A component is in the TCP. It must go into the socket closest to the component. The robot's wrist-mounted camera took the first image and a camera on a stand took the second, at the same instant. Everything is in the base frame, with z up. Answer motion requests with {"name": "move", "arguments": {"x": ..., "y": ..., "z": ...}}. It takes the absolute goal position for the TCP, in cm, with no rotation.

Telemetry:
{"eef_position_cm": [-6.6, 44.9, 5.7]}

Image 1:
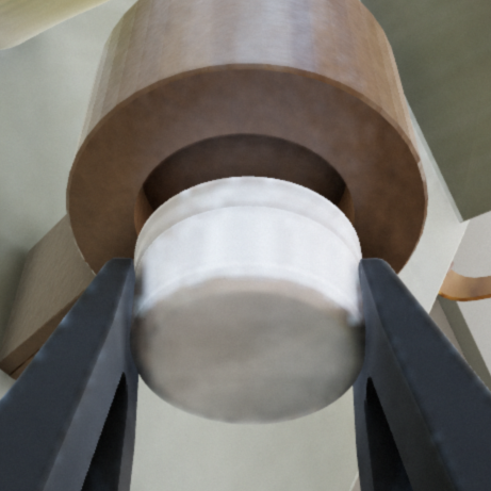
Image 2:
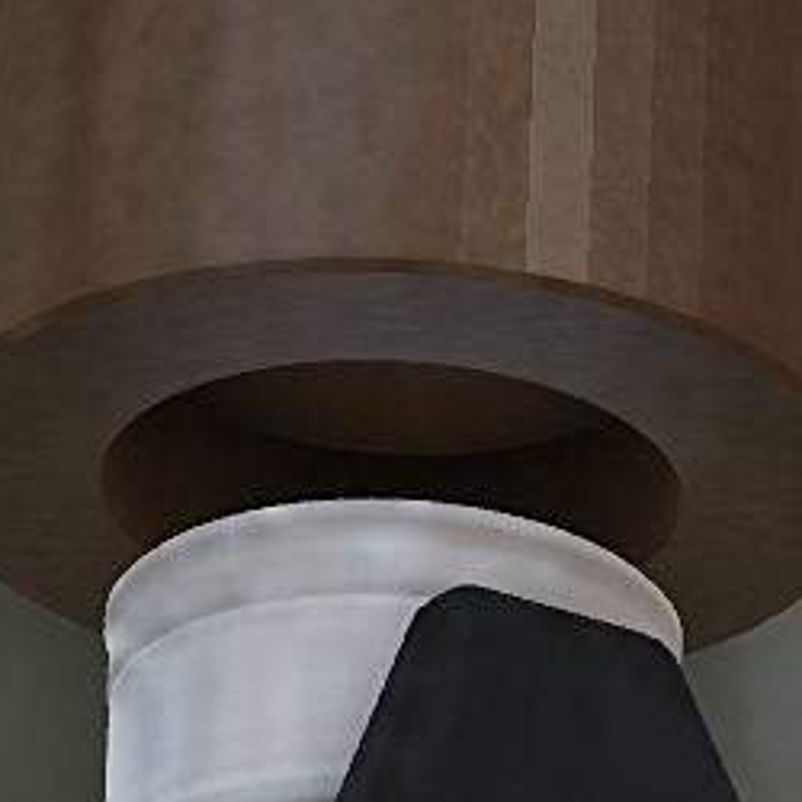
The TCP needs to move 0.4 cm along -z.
{"name": "move", "arguments": {"x": -6.6, "y": 44.9, "z": 5.3}}
